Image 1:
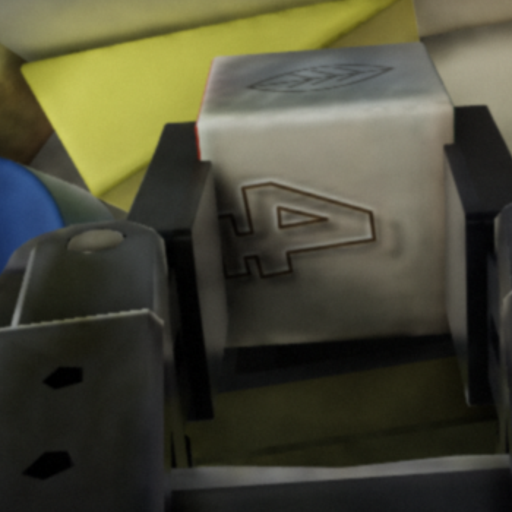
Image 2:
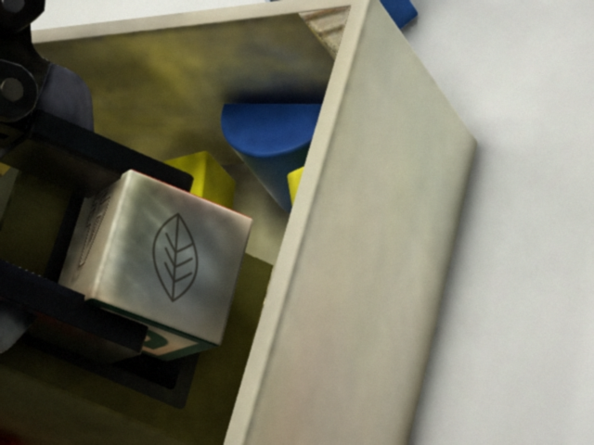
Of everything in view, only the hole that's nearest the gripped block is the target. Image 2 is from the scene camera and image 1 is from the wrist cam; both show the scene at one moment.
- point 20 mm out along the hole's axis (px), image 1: [328, 159]
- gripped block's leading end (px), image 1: [333, 288]
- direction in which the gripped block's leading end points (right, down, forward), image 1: [0.07, 0.93, 0.37]
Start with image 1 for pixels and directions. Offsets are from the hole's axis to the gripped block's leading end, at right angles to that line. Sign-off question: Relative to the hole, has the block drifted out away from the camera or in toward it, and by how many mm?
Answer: In toward the camera, 2.3 mm
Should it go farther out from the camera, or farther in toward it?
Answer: Farther out from the camera, 2.3 mm.
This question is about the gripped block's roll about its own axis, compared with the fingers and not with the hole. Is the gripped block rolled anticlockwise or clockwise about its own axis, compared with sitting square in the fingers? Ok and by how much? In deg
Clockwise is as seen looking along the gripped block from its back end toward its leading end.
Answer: 1.3 degrees anticlockwise
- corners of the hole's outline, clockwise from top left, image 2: [82, 208], [209, 265], [173, 391], [40, 334]
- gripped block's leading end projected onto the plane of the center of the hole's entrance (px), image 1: [336, 304]
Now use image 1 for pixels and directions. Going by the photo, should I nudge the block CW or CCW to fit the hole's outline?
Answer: Nudge it 3.8° CW.
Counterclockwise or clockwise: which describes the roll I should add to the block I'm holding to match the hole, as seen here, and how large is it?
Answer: Clockwise, 3.8°.
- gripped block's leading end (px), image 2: [125, 279]
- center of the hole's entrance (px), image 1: [358, 291]
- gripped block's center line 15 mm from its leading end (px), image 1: [326, 186]
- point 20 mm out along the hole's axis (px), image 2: [163, 271]
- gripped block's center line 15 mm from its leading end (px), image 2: [150, 268]
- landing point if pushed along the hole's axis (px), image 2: [120, 282]
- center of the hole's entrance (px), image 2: [127, 299]
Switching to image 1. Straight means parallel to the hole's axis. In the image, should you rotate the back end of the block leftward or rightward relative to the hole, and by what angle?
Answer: Leftward, 8.9°
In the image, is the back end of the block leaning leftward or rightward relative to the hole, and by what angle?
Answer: Rightward, 8.9°
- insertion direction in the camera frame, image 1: [0.22, 0.90, 0.38]
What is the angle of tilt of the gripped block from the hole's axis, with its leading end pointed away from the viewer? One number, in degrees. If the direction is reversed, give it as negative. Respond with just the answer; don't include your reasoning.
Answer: -0.7
